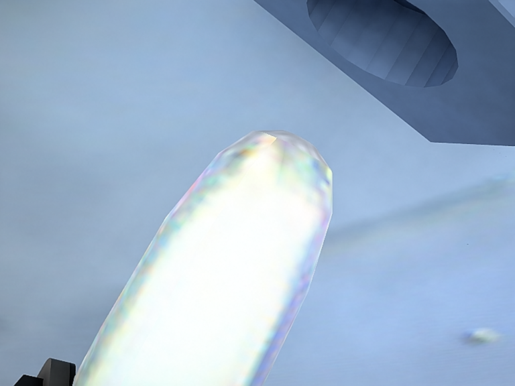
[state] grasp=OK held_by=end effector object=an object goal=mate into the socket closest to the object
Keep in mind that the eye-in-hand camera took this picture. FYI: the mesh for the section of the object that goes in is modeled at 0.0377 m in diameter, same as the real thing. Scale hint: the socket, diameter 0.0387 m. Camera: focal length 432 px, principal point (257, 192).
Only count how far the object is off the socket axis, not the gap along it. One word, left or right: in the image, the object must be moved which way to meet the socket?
right
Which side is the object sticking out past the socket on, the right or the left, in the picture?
left
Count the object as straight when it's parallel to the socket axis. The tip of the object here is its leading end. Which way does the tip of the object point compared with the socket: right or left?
Left
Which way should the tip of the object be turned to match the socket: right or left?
Right
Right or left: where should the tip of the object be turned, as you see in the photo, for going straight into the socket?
right
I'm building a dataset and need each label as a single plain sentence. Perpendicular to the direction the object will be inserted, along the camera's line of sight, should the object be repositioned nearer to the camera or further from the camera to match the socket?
It should be repositioned nearer to the camera.
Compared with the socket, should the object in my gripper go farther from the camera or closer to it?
It should go closer to the camera.
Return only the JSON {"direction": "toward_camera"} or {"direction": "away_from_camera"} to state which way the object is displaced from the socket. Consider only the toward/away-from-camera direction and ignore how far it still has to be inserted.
{"direction": "away_from_camera"}
